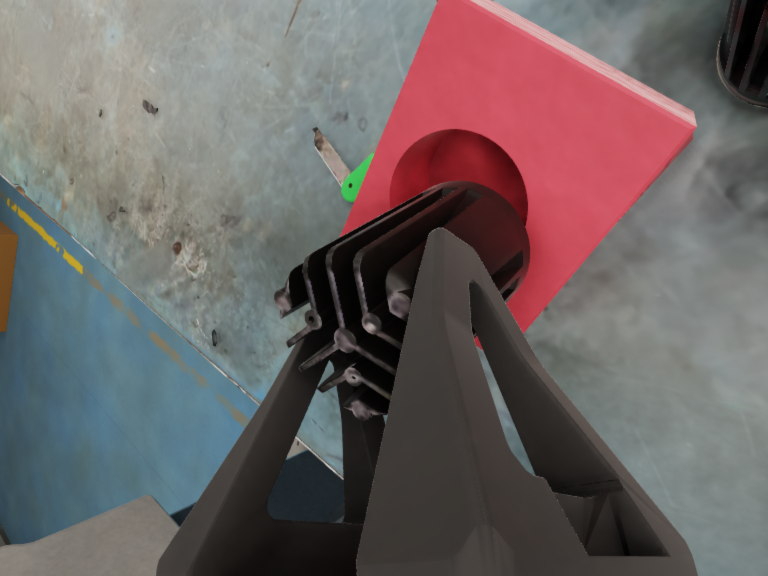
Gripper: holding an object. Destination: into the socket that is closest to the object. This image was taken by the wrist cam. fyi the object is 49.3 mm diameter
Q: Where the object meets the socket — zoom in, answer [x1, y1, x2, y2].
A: [260, 40, 650, 430]
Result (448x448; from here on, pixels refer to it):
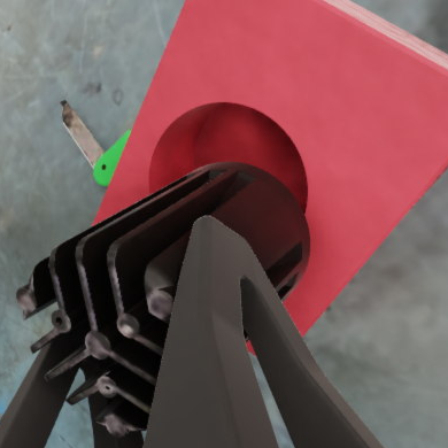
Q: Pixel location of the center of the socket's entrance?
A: (222, 190)
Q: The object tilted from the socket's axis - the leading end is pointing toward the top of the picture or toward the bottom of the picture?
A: Down
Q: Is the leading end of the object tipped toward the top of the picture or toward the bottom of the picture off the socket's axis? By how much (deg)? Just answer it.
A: Down, 2°
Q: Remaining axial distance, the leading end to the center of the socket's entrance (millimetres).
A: 4 mm
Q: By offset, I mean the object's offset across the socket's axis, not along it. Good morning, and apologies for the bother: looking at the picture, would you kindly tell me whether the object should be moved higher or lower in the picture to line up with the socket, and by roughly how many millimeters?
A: Higher, by 14 mm
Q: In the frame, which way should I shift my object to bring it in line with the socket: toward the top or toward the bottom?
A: top
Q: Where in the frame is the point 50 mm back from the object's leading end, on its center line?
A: (155, 299)
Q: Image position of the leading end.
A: (231, 240)
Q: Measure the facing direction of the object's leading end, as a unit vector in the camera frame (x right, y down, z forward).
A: [0.50, -0.35, 0.79]
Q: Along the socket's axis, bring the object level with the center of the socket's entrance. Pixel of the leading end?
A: (236, 236)
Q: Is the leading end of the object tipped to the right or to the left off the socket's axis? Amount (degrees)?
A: 0°
